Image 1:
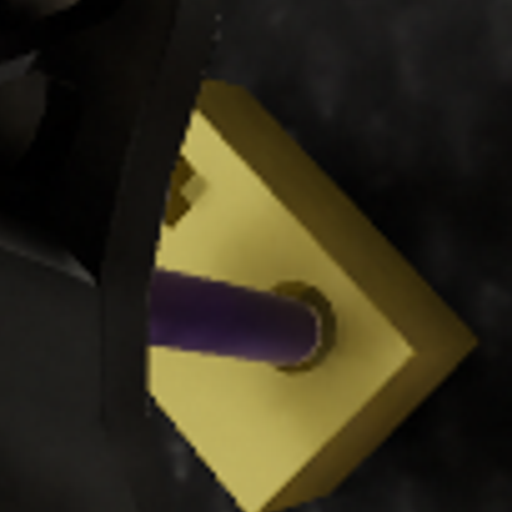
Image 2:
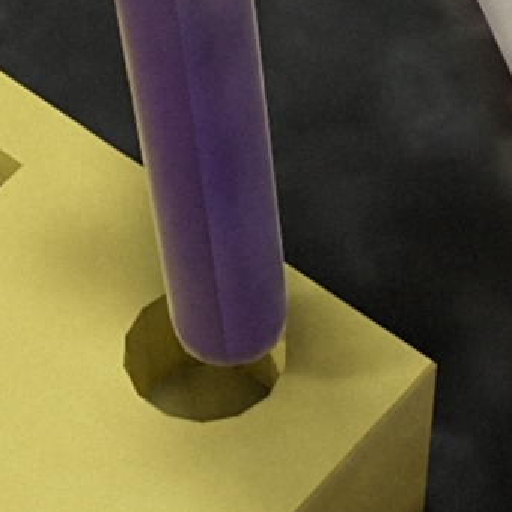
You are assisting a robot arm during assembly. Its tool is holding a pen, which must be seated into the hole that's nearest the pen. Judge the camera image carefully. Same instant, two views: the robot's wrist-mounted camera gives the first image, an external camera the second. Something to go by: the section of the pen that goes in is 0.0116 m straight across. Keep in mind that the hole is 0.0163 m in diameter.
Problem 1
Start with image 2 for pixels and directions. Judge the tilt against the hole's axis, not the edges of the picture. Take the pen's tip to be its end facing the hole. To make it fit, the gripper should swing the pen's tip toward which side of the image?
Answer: Left
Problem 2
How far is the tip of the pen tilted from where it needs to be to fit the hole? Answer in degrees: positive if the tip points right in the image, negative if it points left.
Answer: +3.0°
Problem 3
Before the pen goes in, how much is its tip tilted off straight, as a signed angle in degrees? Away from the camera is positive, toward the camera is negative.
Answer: -7.2°
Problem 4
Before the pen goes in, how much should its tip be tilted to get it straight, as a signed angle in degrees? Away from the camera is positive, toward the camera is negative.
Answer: +7.2°
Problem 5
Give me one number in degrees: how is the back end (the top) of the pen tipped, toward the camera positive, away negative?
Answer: -7.2°
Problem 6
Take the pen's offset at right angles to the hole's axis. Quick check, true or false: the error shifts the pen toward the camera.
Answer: True
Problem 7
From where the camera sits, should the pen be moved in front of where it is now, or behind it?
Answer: behind
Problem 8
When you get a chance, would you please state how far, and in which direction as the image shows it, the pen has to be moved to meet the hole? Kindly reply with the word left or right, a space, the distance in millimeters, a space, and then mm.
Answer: left 3 mm
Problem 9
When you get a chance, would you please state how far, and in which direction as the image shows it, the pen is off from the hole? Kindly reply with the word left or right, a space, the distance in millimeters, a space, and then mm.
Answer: right 3 mm
